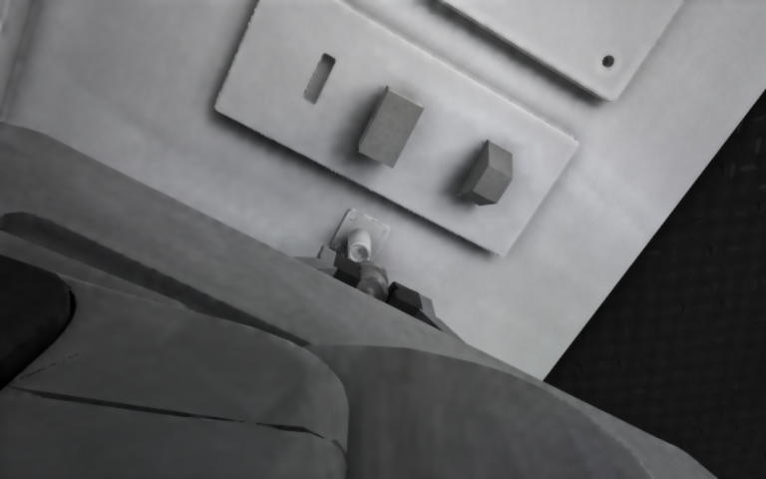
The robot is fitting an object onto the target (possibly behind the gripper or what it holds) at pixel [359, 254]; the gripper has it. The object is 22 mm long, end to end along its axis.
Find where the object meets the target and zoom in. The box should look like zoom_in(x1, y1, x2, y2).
zoom_in(290, 210, 400, 320)
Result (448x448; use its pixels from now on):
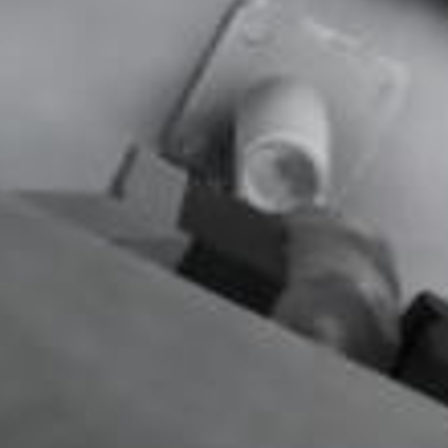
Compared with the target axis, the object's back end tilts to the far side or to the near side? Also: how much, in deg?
5 degrees to the near side
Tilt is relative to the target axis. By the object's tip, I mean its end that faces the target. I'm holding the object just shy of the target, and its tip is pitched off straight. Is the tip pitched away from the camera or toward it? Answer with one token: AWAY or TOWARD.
AWAY
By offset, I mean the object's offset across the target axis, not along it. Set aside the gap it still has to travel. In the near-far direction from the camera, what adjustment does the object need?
Move it nearer the camera.
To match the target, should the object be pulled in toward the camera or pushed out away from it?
Pulled in
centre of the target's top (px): (280, 180)
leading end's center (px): (317, 286)
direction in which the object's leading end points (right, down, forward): [-0.02, -0.27, 0.96]
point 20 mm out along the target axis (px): (277, 278)
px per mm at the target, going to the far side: 10.5
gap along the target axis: 1.4 mm
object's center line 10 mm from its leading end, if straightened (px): (317, 337)
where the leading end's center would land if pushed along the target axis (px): (317, 279)
